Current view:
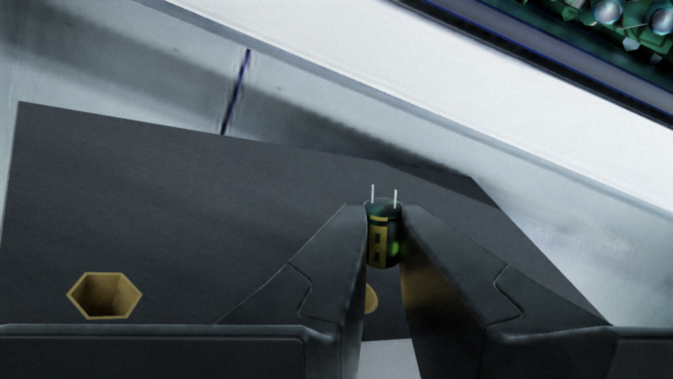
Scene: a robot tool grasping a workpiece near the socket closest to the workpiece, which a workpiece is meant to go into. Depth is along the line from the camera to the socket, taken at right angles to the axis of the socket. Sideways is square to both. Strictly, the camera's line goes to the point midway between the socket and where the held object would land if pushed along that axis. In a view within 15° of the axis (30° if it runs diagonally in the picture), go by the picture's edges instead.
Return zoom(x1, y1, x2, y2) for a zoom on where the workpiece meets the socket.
zoom(250, 119, 510, 379)
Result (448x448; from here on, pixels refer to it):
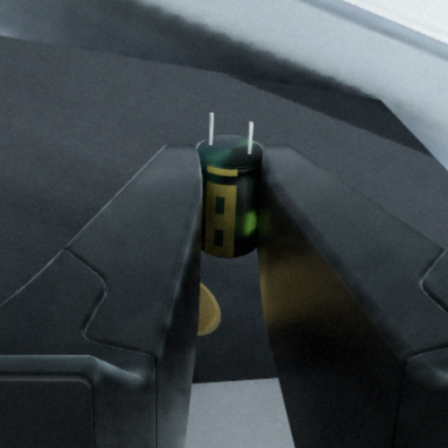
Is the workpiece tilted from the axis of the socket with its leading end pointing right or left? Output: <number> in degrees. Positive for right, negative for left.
23
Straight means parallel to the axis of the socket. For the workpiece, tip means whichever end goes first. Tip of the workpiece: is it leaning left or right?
Right.
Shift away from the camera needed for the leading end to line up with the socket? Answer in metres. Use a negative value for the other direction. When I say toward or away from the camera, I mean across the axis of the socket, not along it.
0.0054
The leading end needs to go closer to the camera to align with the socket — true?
no
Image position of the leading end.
(226, 241)
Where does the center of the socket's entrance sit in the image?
(179, 300)
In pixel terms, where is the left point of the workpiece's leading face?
(194, 234)
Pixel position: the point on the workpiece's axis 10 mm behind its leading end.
(228, 172)
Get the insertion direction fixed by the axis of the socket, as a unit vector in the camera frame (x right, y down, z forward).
[-0.40, 0.79, 0.47]
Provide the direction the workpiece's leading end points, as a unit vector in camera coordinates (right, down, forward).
[0.00, 0.89, 0.45]
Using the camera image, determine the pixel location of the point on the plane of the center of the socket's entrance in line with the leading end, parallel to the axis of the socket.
(174, 326)
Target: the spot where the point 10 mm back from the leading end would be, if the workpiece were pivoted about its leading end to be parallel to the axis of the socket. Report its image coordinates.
(262, 181)
